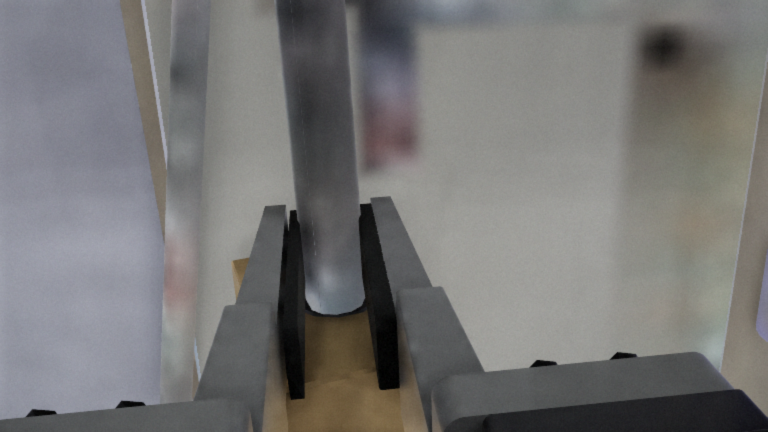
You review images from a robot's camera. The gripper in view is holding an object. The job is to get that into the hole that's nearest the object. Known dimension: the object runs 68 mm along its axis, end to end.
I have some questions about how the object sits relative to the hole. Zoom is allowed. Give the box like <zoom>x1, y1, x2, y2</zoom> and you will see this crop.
<zoom>160, 80, 460, 380</zoom>
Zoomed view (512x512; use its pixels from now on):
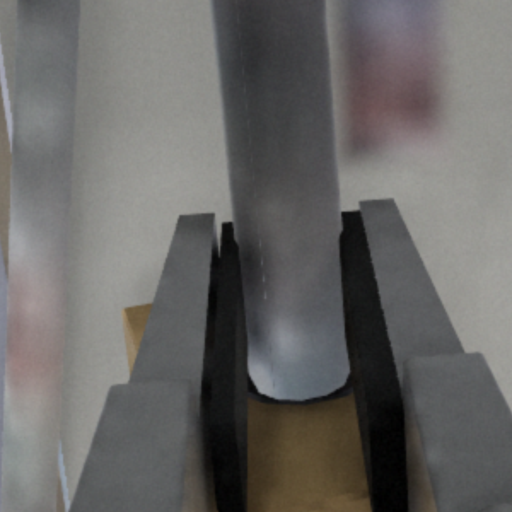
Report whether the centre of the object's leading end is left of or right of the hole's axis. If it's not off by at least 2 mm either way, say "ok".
ok
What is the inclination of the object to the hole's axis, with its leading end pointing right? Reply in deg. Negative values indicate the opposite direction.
0
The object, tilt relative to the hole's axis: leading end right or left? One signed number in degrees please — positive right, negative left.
0
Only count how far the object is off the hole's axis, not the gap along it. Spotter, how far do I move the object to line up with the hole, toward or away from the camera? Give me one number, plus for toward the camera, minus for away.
-3.7 mm
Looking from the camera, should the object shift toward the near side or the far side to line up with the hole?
Far side
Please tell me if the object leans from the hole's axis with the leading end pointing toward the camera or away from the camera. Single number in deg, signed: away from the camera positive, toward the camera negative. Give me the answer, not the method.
0
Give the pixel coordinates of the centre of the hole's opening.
(303, 368)
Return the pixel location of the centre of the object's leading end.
(301, 381)
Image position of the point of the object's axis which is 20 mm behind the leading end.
(287, 219)
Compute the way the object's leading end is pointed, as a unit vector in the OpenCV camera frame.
[0.06, 0.94, 0.34]
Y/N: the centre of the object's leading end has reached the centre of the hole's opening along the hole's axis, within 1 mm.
Yes
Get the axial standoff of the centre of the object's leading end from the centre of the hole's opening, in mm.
0.2 mm
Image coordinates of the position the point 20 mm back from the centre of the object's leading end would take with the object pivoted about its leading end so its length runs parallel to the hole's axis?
(288, 219)
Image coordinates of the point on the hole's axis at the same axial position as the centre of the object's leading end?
(303, 366)
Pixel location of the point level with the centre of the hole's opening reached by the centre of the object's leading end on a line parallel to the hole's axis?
(301, 383)
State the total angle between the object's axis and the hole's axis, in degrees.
0°
